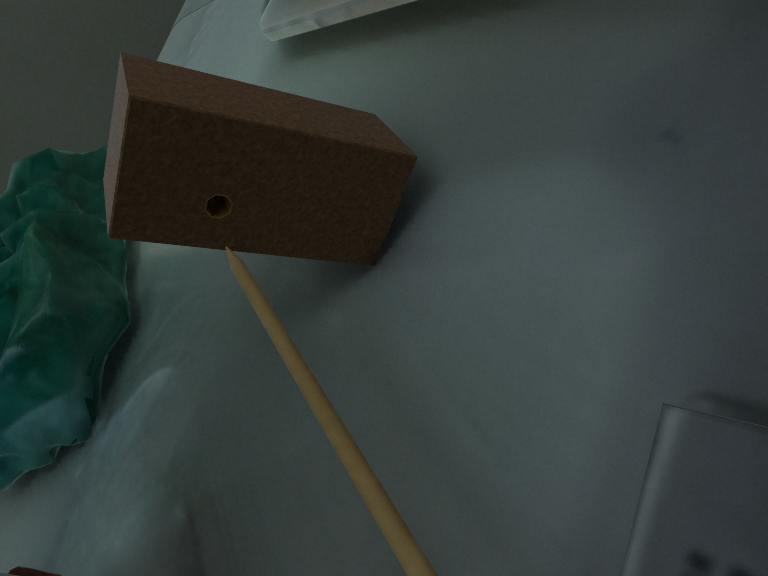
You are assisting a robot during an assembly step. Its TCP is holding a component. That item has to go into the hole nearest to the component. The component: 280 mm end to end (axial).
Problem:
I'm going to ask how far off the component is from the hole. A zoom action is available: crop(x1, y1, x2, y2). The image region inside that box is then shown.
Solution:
crop(160, 150, 330, 320)
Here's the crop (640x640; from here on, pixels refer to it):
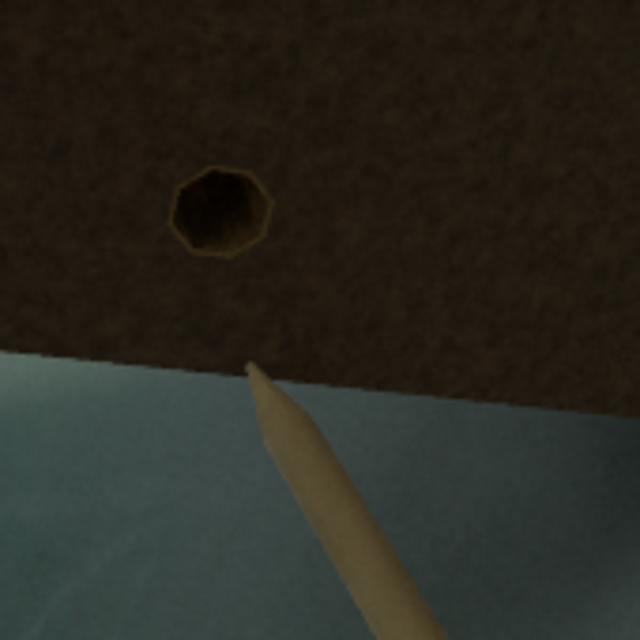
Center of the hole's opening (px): (220, 212)
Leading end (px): (250, 365)
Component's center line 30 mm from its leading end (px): (363, 555)
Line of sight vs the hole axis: 29 deg
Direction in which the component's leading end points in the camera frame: [-0.46, -0.50, 0.73]
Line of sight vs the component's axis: 31 deg
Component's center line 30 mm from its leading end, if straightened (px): (326, 581)
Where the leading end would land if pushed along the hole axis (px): (188, 192)
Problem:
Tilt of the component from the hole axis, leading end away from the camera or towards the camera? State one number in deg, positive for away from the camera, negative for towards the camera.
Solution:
2
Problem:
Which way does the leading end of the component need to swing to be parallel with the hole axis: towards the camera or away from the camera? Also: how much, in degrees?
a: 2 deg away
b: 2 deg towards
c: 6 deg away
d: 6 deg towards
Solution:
b
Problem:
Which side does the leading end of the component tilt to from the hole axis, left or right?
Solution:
Left
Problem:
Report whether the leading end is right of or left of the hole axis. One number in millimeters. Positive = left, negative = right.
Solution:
2.1
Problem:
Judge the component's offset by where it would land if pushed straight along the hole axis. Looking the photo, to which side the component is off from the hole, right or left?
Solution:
Left
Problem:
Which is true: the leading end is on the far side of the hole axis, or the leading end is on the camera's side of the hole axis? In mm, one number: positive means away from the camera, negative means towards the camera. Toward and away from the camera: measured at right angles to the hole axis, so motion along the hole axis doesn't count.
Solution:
-3.0
